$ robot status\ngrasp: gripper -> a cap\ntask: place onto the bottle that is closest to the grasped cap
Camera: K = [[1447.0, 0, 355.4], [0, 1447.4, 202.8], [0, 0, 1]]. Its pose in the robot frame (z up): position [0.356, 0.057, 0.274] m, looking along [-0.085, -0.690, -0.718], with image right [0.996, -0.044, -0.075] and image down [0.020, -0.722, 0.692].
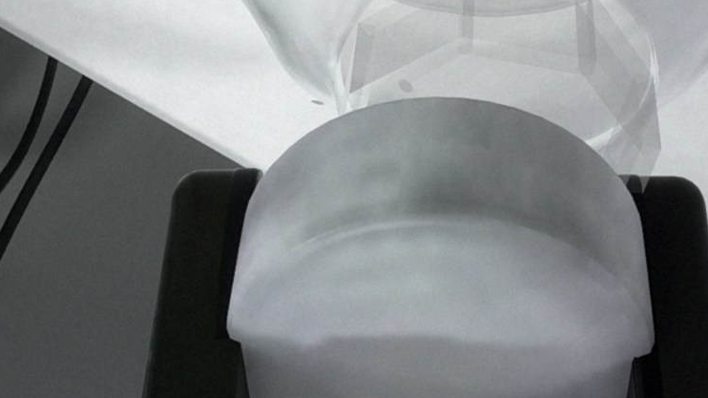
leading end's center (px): (441, 242)
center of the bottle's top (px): (494, 169)
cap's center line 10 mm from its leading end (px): (438, 344)
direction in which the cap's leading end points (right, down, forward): [0.06, -0.69, 0.72]
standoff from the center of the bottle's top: 2.0 mm
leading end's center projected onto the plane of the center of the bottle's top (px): (442, 222)
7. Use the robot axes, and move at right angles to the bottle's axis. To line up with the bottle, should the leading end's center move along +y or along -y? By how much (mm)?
5.6 mm +y
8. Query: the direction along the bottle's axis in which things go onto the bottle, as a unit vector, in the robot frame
[0.00, 0.00, -1.00]
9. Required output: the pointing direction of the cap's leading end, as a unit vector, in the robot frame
[-0.01, 0.00, -1.00]
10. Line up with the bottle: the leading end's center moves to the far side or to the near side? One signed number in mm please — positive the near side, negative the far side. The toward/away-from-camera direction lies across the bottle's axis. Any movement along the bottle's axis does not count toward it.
5.6
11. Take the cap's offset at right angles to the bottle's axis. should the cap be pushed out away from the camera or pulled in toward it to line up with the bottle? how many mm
pulled in toward the camera, 5.6 mm
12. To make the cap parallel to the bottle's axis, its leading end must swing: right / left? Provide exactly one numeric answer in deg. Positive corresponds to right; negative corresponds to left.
1
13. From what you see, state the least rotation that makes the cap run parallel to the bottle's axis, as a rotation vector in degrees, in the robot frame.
[0, -1, 0]
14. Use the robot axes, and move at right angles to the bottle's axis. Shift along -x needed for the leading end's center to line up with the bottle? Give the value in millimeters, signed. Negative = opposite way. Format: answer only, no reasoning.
-3.8
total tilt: 1°
